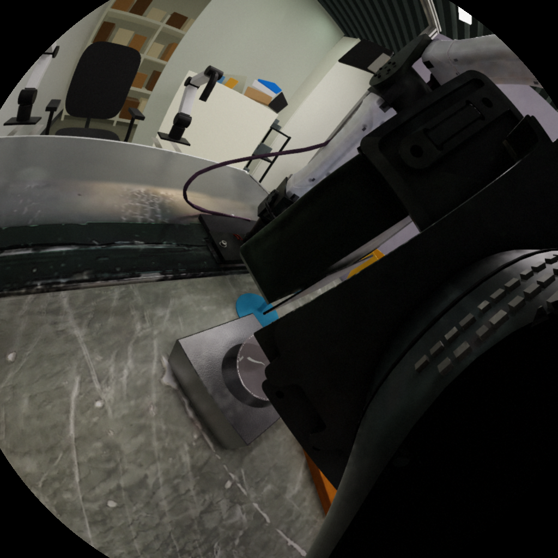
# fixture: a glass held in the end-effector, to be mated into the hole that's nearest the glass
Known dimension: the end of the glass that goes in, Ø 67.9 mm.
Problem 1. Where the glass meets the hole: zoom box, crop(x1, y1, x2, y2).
crop(190, 290, 330, 430)
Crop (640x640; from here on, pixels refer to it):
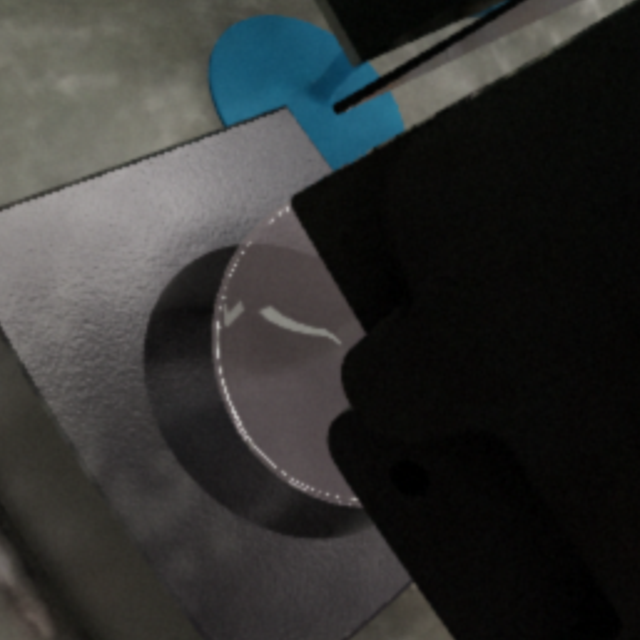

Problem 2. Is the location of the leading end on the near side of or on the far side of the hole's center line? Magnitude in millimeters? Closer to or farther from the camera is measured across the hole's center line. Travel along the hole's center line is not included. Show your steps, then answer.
Leading end at (366,345), hole at (296,384)
Gap along the axis ≈ 17.1 mm
Pushed straight in, it lands at (325,375)
Its miss has a component of 27.9 px to the far side
Scale that way ≈ 3.62 px/mm
Offset = 27.9 / 3.62 = 7.7 mm
Answer: Far side, 7.7 mm

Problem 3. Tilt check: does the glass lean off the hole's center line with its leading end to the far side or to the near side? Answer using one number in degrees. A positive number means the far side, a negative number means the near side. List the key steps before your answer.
Leading end at (366,345)
10 mm back along its center line: (389,340)
If it were straight, that would be at (392,325)
The difference has a component of 9.7 px to the near side
At about 3.67 px/mm, that's 9.7 / 3.67 = 2.6 mm
Its tail end leans asin(2.6 / 10) = 15° that way, so its leading end points to the far side
Answer: 15

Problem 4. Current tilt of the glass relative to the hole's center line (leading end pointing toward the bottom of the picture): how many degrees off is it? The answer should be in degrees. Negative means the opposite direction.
-12
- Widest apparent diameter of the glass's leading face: 321 px
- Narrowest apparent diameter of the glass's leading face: 288 px
